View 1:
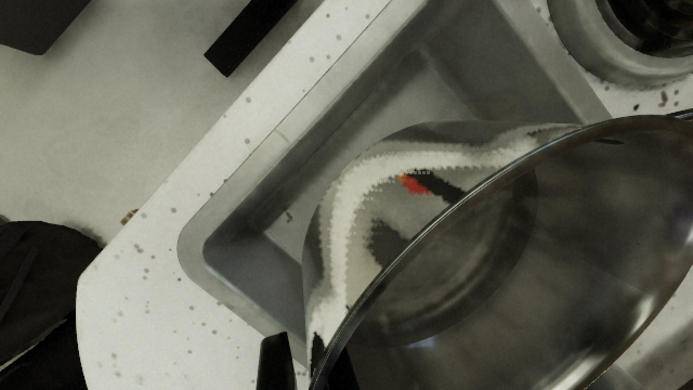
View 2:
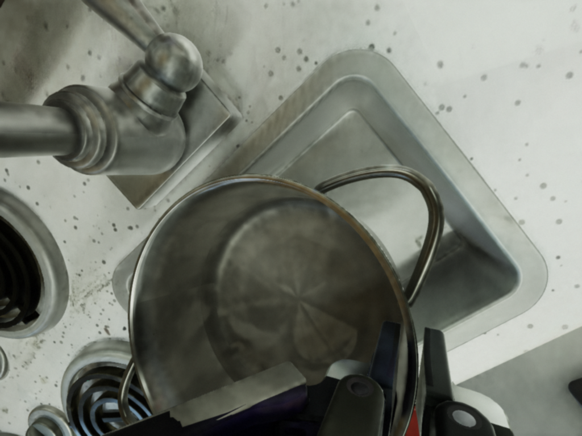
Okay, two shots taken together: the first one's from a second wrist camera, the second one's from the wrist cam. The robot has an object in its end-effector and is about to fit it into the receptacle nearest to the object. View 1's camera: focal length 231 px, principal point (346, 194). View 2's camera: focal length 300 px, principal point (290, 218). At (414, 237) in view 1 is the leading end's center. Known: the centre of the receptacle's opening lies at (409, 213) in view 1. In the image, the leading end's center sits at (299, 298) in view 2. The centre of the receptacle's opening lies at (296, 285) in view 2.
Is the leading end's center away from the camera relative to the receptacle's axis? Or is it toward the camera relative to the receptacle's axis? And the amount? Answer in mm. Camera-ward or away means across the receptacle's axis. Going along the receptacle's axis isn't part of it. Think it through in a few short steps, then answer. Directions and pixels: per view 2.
View 2: leading end at (299, 298), receptacle at (296, 285)
View 1: leading end at (414, 237), receptacle at (409, 213)
Let g be the gap along the axis, d the offset away from view 2's camera, and s the offset to the right in view 2
s ≈ 4.1 mm
In view 2 it looks 6.9 mm out along the axis: 0.48 g + 0.87 d - 0.02 s = 6.9
In view 1 it looks 9.6 mm out along the axis: 0.4 g - 0.41 d - 0.82 s = 9.6
Solving: g = 26.0 mm, d = -6.3 mm
=> Toward, 6.3 mm
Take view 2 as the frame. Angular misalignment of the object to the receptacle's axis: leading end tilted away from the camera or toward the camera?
Away
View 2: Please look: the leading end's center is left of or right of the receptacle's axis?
Right
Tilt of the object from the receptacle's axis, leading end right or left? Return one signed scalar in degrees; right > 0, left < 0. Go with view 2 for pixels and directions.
+16
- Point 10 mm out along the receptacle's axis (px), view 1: (414, 218)
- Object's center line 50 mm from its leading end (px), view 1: (496, 320)
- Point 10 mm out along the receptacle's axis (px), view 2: (294, 292)
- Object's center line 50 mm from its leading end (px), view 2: (256, 327)
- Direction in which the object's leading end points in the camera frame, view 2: [0.40, 0.00, 0.92]
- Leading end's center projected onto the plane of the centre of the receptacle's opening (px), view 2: (305, 279)
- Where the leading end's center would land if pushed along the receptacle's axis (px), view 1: (400, 222)
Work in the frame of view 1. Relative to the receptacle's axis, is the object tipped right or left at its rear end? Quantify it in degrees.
Right, 14°
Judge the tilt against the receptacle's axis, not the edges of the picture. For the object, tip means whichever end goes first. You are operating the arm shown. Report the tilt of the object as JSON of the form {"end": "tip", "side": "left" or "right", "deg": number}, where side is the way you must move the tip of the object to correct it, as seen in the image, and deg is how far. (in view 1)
{"end": "tip", "side": "right", "deg": 14}
